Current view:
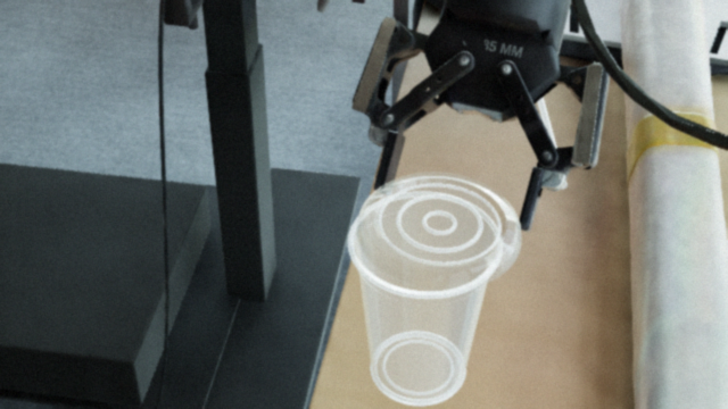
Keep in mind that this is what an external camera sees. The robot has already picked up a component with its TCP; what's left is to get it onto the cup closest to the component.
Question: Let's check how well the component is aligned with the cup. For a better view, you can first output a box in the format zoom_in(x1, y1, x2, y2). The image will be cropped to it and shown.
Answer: zoom_in(230, 29, 610, 409)
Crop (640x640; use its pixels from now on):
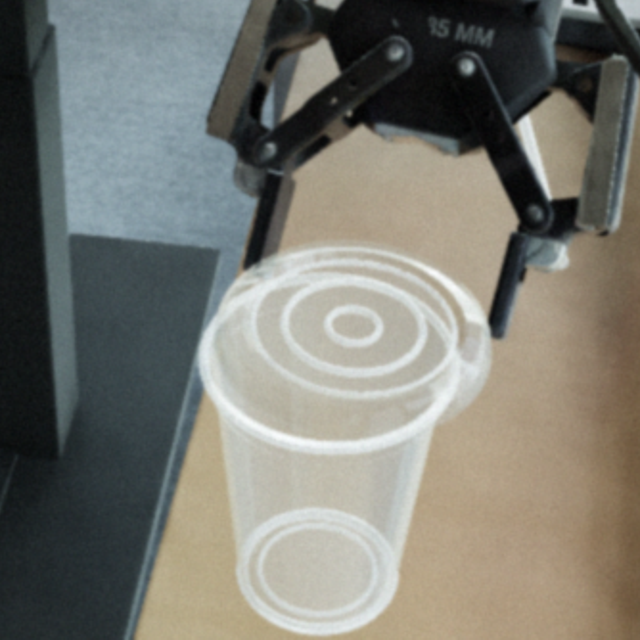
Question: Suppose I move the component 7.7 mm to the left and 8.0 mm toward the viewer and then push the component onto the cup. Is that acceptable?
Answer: Not yet. That move goes the wrong way. Shift the component 7.7 mm to the left and 8.0 mm away from the viewer. Then push it straight on.
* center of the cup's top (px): [329, 355]
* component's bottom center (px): [351, 343]
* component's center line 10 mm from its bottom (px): [354, 321]
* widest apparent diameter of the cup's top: 261 px
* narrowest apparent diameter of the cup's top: 176 px
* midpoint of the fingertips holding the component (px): [364, 339]
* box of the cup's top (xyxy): [199, 271, 459, 447]
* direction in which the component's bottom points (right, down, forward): [-0.03, 0.76, 0.64]
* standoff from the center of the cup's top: 13.6 mm
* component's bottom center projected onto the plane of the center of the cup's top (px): [350, 371]
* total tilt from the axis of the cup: 2°
